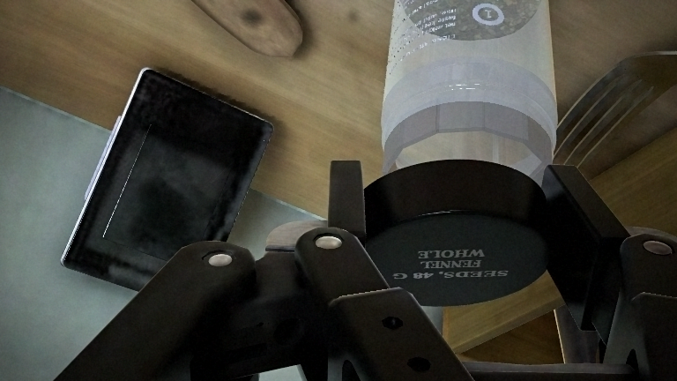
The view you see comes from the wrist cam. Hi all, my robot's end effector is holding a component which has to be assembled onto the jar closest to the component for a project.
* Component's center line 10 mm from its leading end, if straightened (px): (444, 252)
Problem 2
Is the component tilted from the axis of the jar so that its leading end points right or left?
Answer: Left
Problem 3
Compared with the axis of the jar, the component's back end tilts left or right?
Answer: Right
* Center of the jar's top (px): (466, 181)
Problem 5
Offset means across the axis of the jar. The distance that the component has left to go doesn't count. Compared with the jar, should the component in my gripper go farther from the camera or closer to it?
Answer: It should go closer to the camera.
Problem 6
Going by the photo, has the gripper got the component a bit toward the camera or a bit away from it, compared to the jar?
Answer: A bit away from the camera, 2.4 mm.
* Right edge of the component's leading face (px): (546, 210)
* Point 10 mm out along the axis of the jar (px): (465, 215)
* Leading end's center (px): (446, 216)
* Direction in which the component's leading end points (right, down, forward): [0.01, -0.83, 0.55]
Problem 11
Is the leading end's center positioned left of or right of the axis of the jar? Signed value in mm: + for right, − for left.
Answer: -4.6
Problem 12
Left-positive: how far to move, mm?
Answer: -4.6 mm
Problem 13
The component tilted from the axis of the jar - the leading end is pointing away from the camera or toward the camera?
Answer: Toward
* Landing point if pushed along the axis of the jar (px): (447, 187)
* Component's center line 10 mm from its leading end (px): (449, 252)
